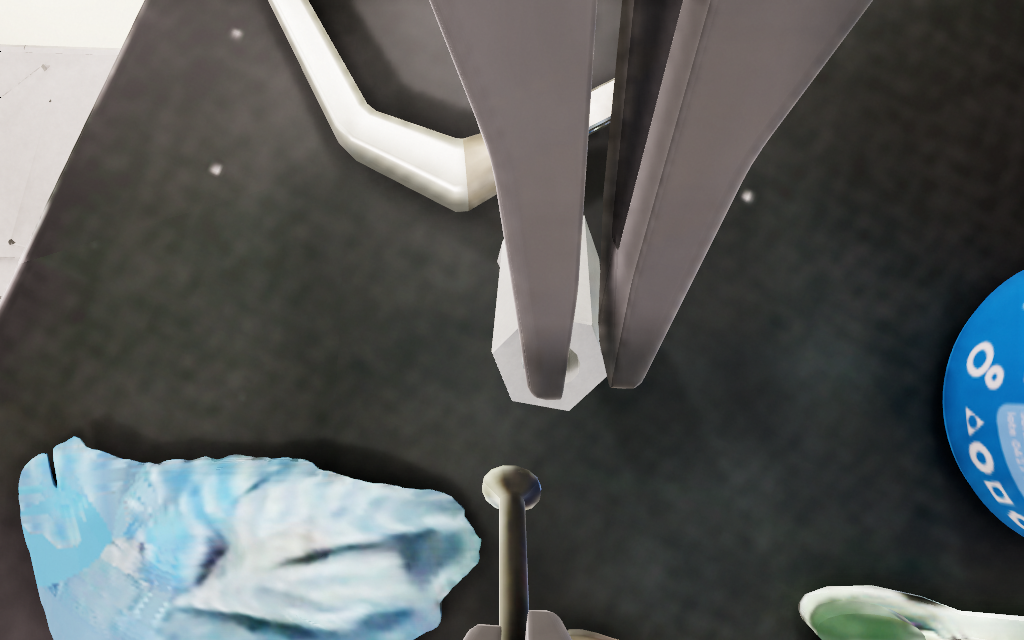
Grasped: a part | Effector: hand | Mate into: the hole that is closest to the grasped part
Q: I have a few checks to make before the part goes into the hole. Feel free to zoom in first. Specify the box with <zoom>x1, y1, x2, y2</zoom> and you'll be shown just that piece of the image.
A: <zoom>270, 170, 740, 640</zoom>
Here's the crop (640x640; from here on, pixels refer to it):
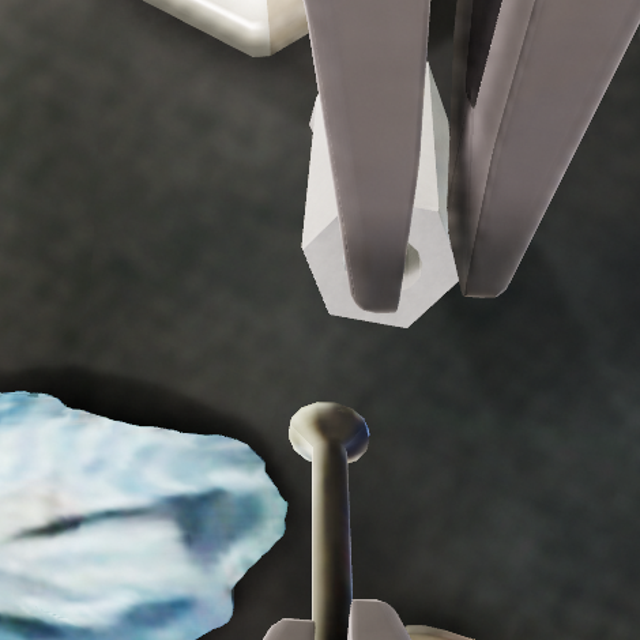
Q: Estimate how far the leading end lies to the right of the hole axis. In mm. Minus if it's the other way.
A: -5
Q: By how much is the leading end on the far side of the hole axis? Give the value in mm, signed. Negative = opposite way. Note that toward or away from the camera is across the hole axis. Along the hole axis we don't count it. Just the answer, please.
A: 2
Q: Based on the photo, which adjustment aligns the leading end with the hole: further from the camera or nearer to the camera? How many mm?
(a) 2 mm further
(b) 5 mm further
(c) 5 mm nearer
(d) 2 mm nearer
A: d
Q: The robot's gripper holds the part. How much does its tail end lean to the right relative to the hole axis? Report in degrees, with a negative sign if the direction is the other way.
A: 1
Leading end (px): (329, 429)
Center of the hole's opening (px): (382, 264)
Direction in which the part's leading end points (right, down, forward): [0.02, -0.47, 0.88]
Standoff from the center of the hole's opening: 28 mm
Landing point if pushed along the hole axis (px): (337, 279)
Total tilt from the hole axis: 1°
